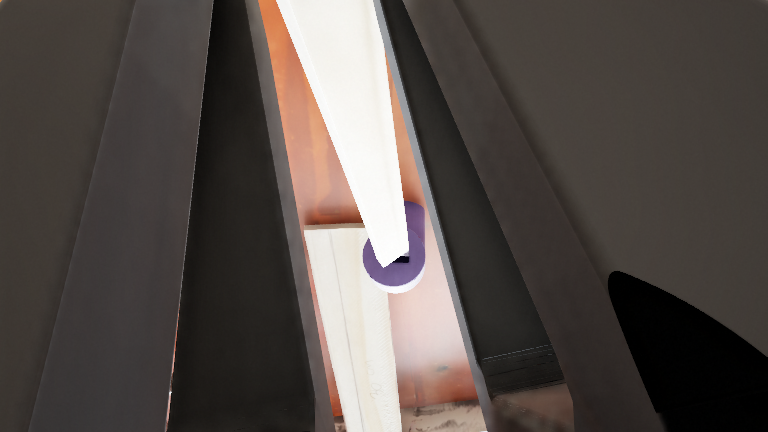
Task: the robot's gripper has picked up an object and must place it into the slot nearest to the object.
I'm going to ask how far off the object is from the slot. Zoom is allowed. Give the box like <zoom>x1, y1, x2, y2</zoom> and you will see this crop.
<zoom>340, 210, 440, 310</zoom>
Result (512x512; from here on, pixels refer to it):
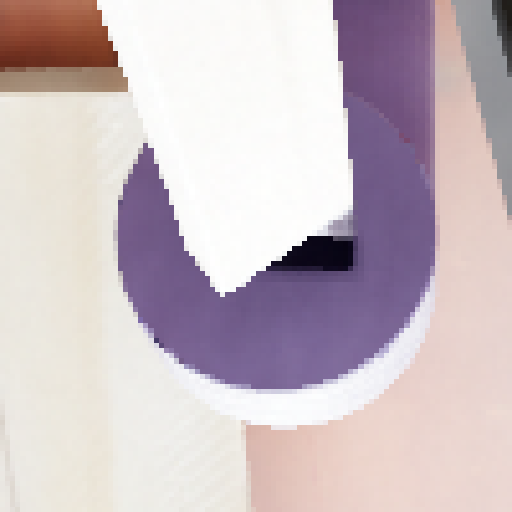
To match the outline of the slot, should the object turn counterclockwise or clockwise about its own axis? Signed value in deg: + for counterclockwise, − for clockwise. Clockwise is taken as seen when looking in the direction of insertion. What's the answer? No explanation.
-37
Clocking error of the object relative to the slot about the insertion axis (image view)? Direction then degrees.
CCW 37 deg
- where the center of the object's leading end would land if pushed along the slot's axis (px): (283, 277)
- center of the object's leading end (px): (270, 223)
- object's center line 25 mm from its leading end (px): (256, 171)
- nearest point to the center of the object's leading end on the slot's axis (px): (261, 174)
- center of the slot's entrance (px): (275, 232)
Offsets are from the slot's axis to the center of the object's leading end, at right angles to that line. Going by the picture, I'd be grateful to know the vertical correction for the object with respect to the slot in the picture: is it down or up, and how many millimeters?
Up, 4.8 mm
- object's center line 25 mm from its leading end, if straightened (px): (256, 166)
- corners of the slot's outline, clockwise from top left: (196, 193), (356, 197), (354, 272), (193, 268)
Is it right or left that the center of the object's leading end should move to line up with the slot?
left
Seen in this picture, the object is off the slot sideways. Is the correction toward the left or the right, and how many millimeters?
Toward the left, 0.9 mm
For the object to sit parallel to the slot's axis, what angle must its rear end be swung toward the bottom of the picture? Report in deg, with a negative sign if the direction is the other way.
-1
